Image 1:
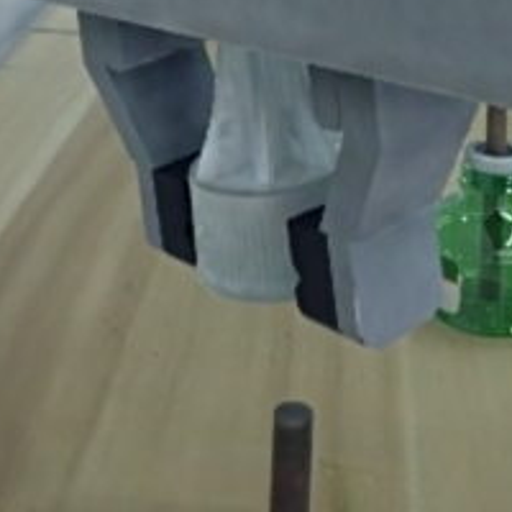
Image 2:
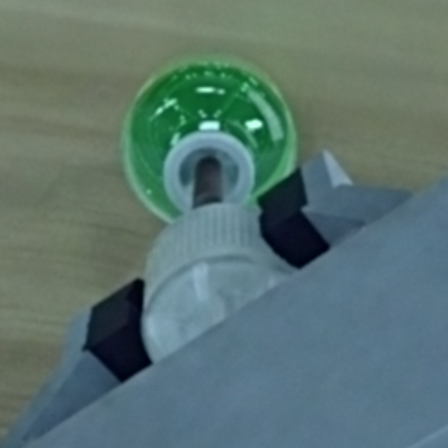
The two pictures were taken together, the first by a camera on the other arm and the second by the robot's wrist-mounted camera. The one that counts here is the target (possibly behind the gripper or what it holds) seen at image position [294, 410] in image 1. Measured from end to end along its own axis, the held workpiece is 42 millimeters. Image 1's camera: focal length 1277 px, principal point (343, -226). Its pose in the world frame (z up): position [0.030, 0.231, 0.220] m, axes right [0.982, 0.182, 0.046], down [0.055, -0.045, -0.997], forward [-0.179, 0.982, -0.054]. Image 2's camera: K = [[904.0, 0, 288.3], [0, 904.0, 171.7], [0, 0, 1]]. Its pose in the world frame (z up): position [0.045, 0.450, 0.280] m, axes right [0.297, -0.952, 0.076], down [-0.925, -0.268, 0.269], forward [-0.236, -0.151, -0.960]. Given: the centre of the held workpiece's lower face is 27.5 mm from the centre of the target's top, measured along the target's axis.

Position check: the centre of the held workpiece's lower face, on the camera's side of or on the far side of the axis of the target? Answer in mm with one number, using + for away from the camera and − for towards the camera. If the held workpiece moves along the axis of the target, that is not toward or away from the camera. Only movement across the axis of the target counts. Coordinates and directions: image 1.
-3.9

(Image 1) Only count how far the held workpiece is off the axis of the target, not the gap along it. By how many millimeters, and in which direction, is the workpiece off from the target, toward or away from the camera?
3.9 mm toward the camera

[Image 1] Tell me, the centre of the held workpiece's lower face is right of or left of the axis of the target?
Left

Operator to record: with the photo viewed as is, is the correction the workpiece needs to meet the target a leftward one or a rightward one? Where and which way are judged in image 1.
Rightward

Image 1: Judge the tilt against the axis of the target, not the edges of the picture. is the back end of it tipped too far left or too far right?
left

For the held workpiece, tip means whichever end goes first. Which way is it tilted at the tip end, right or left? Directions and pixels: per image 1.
right
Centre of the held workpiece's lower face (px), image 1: (285, 261)
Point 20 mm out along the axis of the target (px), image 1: (299, 295)
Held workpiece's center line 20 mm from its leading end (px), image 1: (271, 143)
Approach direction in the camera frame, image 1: [-0.05, 1.00, 0.05]
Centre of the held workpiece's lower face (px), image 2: (227, 273)
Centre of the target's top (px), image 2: (207, 210)
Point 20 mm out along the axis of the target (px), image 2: (206, 243)
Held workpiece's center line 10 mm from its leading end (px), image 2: (228, 304)
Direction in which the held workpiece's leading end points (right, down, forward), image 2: [-0.08, -0.42, 0.91]
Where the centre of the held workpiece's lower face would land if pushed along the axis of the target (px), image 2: (225, 223)
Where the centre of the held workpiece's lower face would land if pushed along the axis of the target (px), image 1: (277, 423)

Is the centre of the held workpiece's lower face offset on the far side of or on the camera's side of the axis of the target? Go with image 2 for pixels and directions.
Far side

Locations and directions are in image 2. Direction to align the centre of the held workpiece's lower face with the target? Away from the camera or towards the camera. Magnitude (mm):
2.9 mm towards

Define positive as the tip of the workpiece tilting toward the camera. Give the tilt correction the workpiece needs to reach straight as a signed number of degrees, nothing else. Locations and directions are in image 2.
-9

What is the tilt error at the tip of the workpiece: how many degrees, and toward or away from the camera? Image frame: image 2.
9° toward the camera
